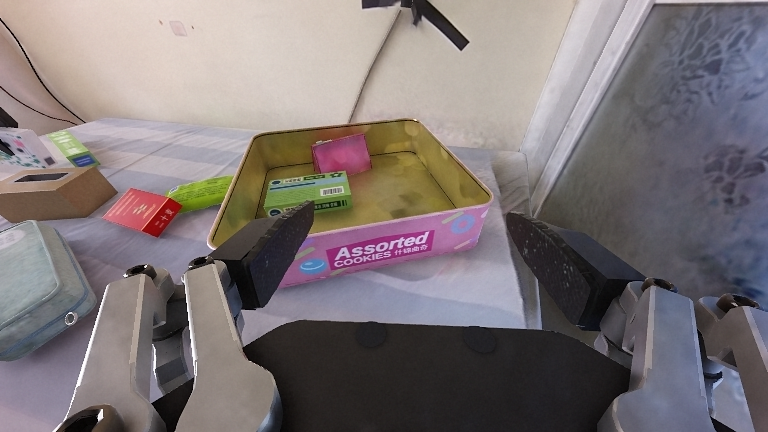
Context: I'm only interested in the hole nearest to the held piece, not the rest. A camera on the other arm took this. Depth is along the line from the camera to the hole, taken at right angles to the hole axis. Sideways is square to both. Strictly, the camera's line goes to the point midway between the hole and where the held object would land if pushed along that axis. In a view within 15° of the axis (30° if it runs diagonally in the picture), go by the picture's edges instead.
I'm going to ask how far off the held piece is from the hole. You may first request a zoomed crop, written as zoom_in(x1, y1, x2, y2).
zoom_in(0, 90, 120, 210)
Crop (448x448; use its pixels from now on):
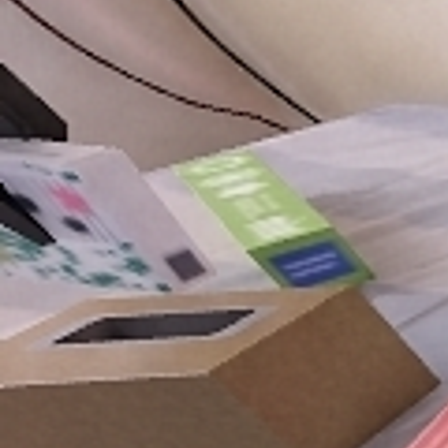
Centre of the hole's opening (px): [155, 326]
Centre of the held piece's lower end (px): [117, 278]
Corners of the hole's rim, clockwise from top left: [45, 345], [100, 317], [260, 308], [213, 335]
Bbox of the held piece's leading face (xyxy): [5, 258, 224, 297]
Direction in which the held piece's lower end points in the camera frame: [-0.14, 0.76, 0.63]
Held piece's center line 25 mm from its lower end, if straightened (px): [50, 215]
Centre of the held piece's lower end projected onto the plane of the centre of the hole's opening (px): [168, 325]
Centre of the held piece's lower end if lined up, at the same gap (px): [104, 279]
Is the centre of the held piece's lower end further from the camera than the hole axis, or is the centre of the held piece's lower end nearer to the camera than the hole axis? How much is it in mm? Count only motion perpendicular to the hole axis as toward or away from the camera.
Unclear from this view: somewhere between 8.0 mm nearer and 8.0 mm further. A closer look or another angle would help.
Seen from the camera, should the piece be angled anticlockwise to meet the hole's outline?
Yes
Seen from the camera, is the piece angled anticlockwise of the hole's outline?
No
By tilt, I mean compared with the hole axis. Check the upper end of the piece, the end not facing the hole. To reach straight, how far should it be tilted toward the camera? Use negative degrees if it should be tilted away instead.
-6.9°
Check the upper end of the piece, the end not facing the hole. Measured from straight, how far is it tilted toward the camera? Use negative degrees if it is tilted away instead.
6.9°
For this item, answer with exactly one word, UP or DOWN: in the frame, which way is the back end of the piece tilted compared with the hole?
UP
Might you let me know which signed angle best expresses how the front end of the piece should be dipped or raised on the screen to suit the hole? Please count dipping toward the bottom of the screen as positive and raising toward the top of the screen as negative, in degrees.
-5.8°
